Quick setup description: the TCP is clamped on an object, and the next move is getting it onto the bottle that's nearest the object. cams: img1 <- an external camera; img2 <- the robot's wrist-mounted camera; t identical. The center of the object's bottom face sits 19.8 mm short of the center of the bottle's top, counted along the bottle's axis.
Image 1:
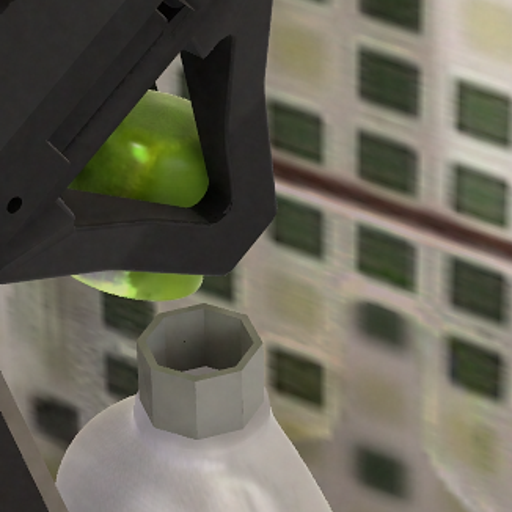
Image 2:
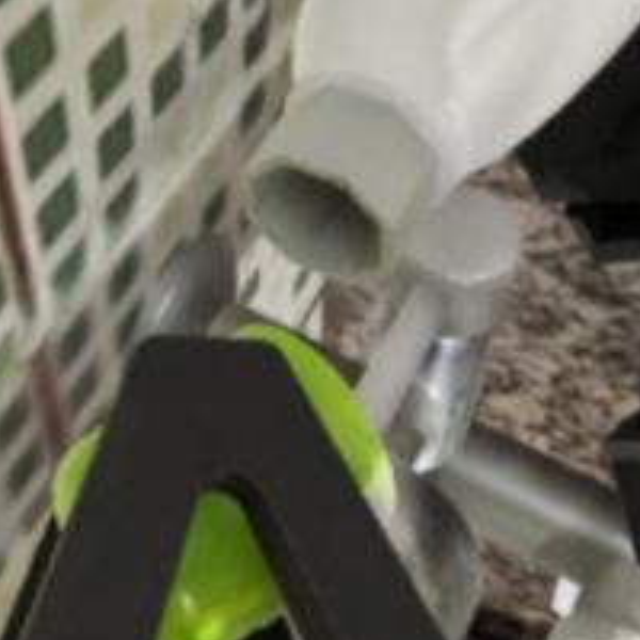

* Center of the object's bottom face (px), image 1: (122, 265)
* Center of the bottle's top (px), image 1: (199, 341)
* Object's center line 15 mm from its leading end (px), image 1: (147, 183)
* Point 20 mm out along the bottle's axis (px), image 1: (197, 246)
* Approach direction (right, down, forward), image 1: [-0.03, 0.81, 0.59]
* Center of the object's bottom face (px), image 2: (311, 427)
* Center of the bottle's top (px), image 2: (315, 222)
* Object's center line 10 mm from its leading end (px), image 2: (242, 475)
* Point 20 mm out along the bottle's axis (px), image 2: (230, 350)
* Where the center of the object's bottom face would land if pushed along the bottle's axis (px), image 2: (387, 296)
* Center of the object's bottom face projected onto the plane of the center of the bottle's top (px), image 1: (127, 359)
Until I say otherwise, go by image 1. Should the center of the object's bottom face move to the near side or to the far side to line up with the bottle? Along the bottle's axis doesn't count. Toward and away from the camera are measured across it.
Far side
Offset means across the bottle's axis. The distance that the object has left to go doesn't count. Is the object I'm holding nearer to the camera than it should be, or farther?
It's nearer than it should be.
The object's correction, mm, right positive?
12 mm
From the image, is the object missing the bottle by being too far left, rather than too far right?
Yes
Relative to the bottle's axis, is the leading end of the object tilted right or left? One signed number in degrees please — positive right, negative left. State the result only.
-17.4
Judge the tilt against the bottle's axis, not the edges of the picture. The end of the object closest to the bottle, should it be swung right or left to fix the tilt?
It should be swung right.
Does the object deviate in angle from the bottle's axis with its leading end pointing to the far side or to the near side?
Near side
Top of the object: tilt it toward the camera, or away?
Toward
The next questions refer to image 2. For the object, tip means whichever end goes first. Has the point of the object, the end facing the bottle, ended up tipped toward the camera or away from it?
Away from it
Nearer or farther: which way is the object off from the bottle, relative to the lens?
Farther
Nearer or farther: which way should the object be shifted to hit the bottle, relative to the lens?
Nearer
